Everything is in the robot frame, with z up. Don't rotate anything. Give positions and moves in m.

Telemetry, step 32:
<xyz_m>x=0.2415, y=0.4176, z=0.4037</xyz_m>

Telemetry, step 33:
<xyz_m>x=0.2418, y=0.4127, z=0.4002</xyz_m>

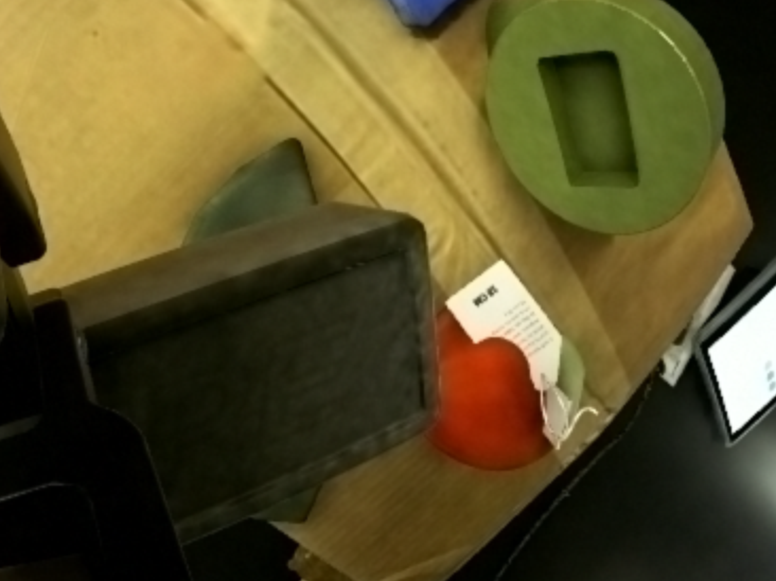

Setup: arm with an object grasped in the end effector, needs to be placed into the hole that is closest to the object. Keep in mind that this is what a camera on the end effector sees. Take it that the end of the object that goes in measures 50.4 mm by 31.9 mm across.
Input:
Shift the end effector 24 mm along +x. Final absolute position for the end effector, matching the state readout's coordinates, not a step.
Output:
x=0.2658, y=0.4127, z=0.4002
